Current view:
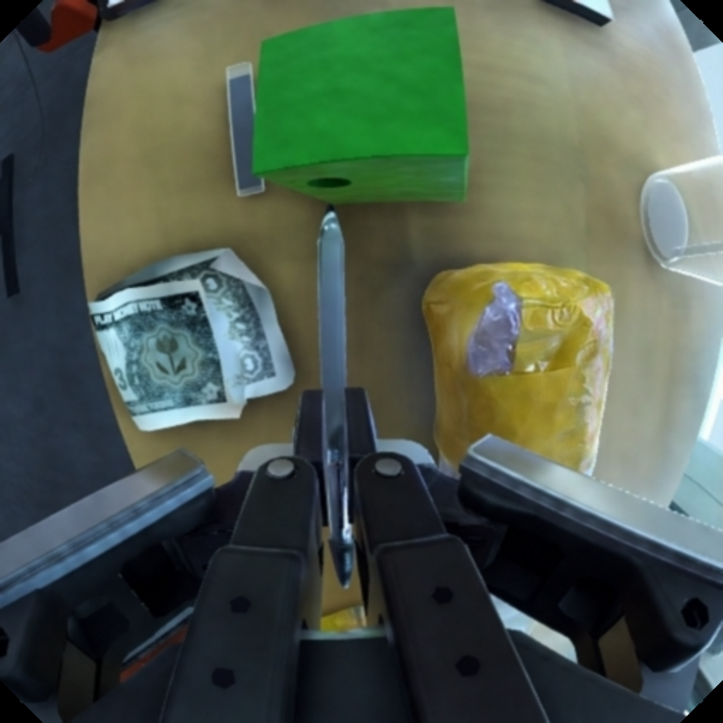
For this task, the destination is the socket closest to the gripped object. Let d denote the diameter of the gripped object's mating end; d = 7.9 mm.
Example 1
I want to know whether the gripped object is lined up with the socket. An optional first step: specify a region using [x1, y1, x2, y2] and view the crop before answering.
[270, 130, 420, 280]
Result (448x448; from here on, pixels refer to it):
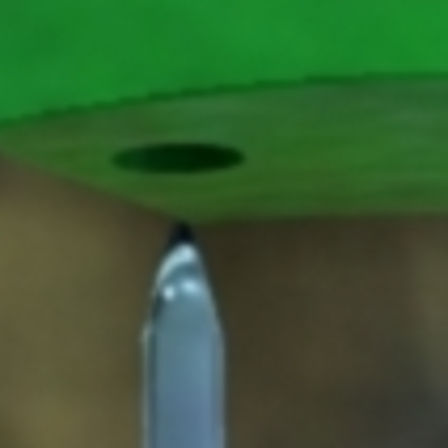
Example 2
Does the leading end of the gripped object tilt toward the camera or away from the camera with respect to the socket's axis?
Away
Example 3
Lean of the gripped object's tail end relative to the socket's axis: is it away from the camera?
No
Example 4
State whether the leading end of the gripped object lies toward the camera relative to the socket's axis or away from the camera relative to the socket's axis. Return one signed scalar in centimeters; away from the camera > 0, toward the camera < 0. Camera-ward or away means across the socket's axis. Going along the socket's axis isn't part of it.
-0.16
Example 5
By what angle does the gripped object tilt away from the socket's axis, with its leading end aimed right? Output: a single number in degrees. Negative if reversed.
0
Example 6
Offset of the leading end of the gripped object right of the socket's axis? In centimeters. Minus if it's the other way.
+0.03
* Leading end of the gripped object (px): [181, 224]
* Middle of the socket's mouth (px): [178, 159]
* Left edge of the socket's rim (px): [110, 161]
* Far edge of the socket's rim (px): [178, 173]
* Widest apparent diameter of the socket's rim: 136 px
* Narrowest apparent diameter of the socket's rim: 30 px
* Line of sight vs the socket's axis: 77°
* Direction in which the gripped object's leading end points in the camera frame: [-0.02, -0.98, -0.19]
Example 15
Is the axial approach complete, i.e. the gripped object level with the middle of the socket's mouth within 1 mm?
No
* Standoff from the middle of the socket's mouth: 0.73 cm
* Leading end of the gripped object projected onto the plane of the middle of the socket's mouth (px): [181, 155]
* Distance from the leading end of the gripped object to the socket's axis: 0.17 cm
